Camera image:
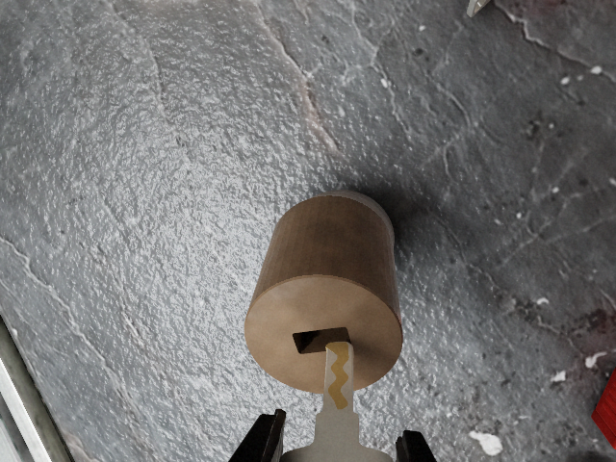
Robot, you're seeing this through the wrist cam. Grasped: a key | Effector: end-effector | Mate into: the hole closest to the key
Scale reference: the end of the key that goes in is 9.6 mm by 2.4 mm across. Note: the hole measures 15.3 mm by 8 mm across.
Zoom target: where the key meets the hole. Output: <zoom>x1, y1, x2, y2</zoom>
<zoom>250, 300, 410, 460</zoom>
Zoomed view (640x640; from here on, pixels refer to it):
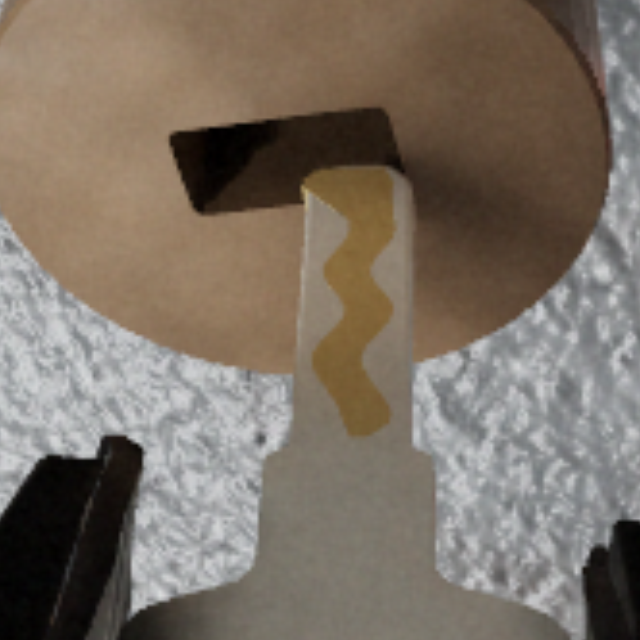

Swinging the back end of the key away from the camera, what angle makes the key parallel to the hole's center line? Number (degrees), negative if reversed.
0

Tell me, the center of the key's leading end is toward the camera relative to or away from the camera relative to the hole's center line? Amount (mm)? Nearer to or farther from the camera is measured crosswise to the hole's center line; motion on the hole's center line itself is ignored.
0 mm

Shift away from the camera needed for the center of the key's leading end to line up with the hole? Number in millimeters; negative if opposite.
0

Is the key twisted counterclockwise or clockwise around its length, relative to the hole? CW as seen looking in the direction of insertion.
clockwise

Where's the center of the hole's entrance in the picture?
[287, 162]

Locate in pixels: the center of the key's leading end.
[358, 175]

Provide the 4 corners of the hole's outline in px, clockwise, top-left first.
[164, 132], [385, 104], [410, 192], [195, 216]

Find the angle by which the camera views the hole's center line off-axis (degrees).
44

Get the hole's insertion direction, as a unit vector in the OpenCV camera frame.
[0.10, -0.51, 0.86]

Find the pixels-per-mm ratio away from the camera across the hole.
10.8

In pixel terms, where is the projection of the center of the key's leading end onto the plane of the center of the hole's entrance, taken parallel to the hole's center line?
[358, 165]
